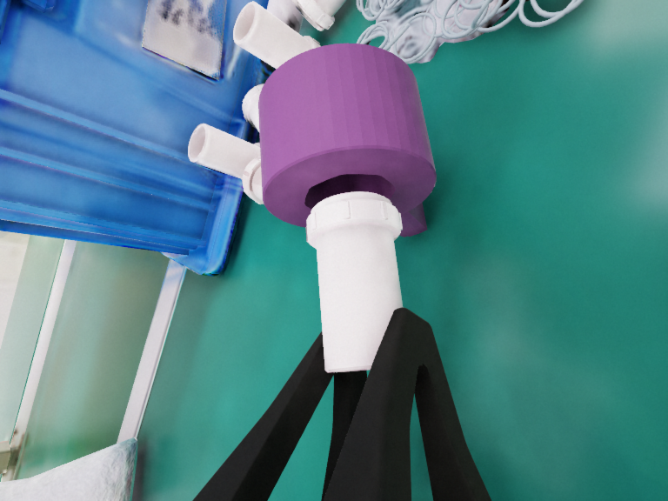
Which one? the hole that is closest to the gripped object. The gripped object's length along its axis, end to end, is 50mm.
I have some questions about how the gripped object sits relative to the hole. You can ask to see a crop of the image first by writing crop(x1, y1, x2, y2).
crop(160, 140, 510, 490)
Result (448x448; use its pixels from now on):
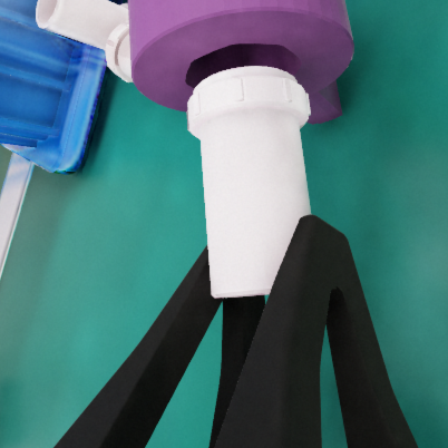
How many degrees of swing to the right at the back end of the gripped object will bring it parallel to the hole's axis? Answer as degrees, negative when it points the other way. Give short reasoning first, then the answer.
Leading end at (245, 88)
50 mm back along its center line: (266, 291)
If it were straight, that would be at (270, 291)
The difference has a component of 4.4 px to the left
At about 4.47 px/mm, that's 4.4 / 4.47 = 1.0 mm
Its back end leans asin(1.0 / 50) = 1° that way, so its leading end points to the right
Answer: 1
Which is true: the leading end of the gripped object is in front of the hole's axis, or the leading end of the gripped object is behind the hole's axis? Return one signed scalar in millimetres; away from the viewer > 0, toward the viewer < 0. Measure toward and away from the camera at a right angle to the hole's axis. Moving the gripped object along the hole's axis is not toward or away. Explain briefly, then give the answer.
Leading end at (245, 88), hole at (242, 72)
Gap along the axis ≈ 7.0 mm
Pushed straight in, it lands at (241, 64)
Its miss has a component of 8.9 px toward the viewer
Scale that way ≈ 1.72 px/mm
Offset = 8.9 / 1.72 = 5.2 mm
Answer: -5.2
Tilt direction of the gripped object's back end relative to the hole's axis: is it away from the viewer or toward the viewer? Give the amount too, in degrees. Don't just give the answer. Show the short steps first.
If it were straight, the gripped object would be seen about 65° from end-on
It's seen about 66° from end-on
Its back end leans 66 - 65 = 1° away from the viewer, so its leading end points toward the viewer
Answer: 1° away
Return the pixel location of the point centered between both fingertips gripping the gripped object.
(278, 231)
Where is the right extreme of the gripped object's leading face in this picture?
(297, 82)
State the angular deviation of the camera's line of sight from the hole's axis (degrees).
64
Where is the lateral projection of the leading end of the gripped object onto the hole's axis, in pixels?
(245, 96)
